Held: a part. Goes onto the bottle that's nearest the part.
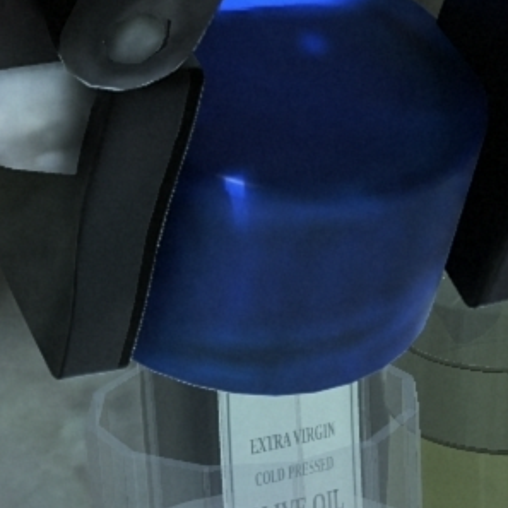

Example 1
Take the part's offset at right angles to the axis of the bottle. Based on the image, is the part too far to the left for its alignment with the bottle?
Yes
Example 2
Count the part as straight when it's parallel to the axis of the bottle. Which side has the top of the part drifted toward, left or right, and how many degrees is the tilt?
Right, 12°
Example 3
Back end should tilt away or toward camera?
away
